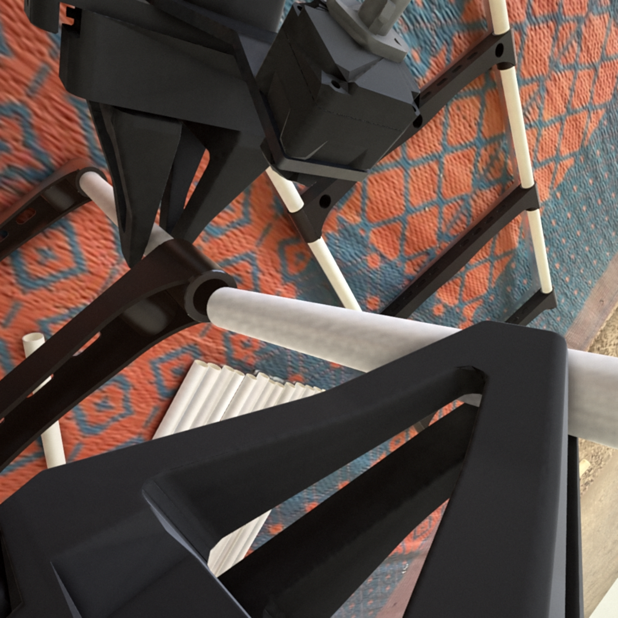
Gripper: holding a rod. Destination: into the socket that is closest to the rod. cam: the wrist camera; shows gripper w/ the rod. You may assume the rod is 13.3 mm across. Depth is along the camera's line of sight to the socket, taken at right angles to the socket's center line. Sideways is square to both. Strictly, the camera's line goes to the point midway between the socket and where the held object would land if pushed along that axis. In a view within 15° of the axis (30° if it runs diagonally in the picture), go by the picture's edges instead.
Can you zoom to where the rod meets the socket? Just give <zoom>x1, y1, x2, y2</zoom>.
<zoom>170, 250, 370, 450</zoom>
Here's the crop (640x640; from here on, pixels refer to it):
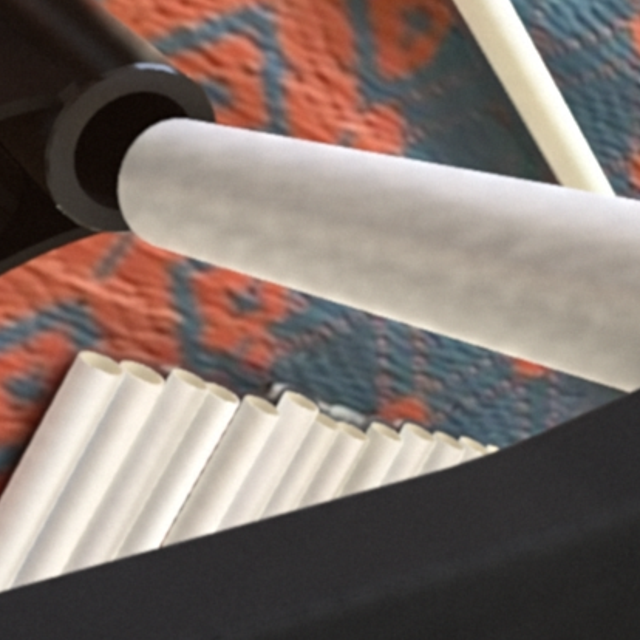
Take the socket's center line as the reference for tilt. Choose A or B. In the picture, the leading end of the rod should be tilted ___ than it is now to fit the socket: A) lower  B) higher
B
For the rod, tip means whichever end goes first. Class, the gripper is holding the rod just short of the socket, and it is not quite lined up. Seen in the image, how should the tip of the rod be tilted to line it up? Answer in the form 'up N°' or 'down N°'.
up 15°
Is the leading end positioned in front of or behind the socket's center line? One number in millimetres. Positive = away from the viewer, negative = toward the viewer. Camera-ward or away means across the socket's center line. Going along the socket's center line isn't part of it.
1.5
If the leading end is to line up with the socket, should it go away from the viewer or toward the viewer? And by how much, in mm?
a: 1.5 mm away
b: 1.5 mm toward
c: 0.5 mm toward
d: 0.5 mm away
b
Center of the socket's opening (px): x=135, y=151
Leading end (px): x=176, y=184
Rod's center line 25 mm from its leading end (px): x=322, y=219
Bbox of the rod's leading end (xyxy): [118, 119, 231, 248]
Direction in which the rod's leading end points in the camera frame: [-0.66, -0.13, 0.74]
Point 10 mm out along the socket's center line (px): x=176, y=189
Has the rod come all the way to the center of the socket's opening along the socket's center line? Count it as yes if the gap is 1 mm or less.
No
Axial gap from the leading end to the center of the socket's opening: 7.4 mm
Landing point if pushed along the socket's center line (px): x=146, y=156
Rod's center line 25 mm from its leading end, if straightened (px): x=296, y=293
